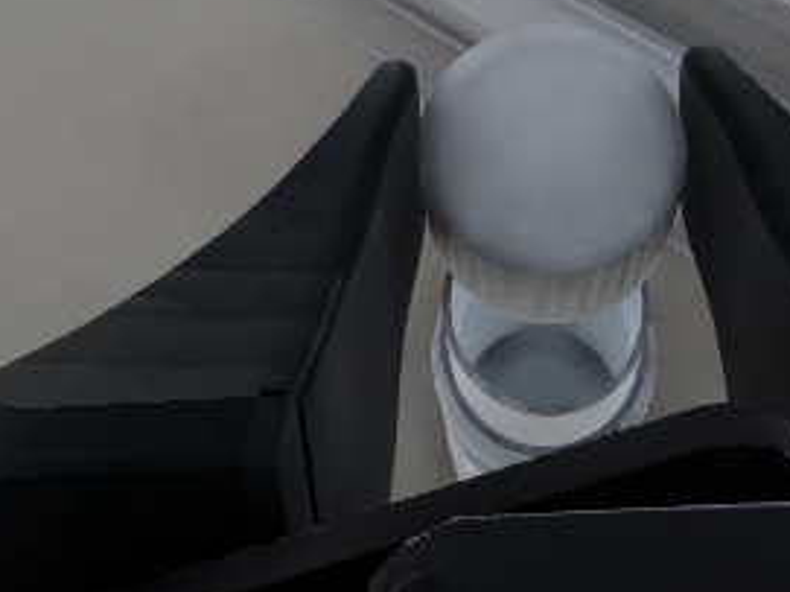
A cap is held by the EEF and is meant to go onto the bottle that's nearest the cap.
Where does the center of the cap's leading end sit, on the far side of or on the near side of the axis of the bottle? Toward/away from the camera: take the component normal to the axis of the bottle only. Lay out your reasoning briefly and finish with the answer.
Bottom at (549, 193), bottle at (546, 296)
Gap along the axis ≈ 12.6 mm
Pushed straight on, it lands at (547, 230)
Its miss has a component of 65.7 px to the far side
Scale that way ≈ 6.75 px/mm
Offset = 65.7 / 6.75 = 9.7 mm
So: Far side
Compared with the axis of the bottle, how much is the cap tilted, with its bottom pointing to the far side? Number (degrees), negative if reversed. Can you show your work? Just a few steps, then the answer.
If it were straight, the cap would be seen about 25° from end-on
It's seen about 24° from end-on
Its top leans 25 - 24 = 1° to the near side, so its bottom points to the far side
So: 1
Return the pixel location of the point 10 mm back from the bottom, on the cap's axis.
(550, 161)
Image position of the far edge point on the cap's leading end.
(554, 85)
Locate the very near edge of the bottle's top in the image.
(540, 416)
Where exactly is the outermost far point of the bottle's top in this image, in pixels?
(551, 195)
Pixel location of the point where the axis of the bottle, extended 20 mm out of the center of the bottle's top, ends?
(549, 239)
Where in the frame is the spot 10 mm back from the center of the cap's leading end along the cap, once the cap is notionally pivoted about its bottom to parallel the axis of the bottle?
(550, 160)
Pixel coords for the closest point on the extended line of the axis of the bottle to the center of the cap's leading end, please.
(548, 262)
